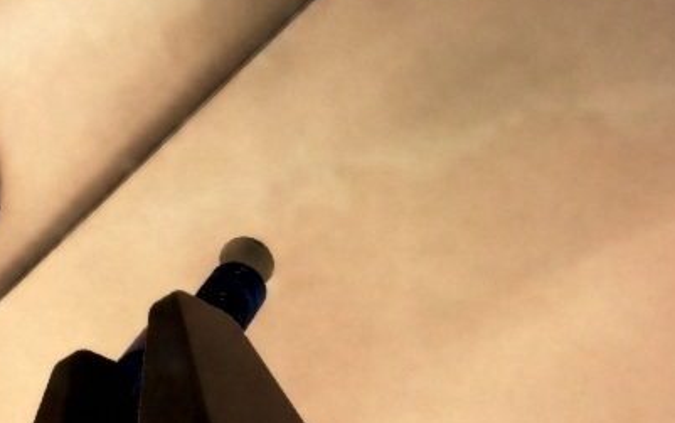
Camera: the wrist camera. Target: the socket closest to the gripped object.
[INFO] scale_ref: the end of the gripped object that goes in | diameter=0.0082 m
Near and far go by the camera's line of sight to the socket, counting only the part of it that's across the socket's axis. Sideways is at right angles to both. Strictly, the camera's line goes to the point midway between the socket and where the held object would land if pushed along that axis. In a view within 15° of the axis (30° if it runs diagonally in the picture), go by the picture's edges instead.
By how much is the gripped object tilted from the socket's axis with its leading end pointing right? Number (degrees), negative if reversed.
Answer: 3
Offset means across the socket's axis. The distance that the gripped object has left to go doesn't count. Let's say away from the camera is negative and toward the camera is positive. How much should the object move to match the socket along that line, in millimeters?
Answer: -9.0 mm
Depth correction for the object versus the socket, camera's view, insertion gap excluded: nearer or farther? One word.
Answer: farther
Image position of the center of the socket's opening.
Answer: (246, 262)
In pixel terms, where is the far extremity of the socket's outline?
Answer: (234, 282)
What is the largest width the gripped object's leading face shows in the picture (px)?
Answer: 60 px
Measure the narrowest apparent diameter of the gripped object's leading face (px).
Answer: 49 px
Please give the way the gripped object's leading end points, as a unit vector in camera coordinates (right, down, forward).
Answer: [0.38, -0.48, 0.79]
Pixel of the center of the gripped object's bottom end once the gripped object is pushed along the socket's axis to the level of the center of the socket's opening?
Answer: (276, 223)
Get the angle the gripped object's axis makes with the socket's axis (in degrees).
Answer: 3°
